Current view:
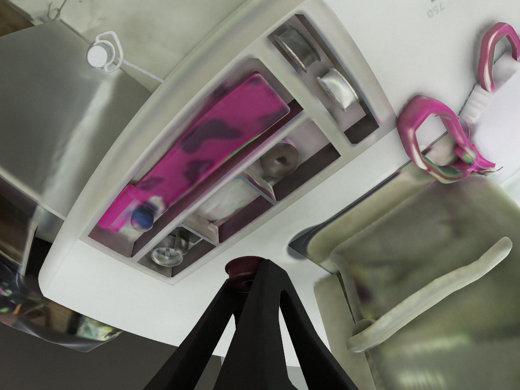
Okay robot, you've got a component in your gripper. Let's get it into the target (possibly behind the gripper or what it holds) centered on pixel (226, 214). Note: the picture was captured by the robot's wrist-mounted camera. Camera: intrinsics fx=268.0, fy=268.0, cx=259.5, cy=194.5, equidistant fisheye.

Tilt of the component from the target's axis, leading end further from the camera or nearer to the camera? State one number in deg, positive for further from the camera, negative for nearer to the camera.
-7
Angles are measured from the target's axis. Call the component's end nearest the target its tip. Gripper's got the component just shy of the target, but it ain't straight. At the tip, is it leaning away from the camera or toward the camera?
Toward
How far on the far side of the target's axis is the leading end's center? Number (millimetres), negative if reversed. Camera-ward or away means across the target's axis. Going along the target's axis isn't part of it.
-0.3
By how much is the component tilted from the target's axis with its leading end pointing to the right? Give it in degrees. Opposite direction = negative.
1
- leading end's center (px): (247, 267)
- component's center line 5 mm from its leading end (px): (248, 276)
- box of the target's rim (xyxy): [181, 175, 274, 245]
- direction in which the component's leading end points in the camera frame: [-0.12, -0.73, 0.67]
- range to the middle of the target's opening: 14.7 cm
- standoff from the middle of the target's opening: 36.1 mm
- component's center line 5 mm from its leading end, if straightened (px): (248, 276)
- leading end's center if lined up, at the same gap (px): (231, 269)
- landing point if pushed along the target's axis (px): (240, 212)
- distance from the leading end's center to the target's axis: 7.6 mm
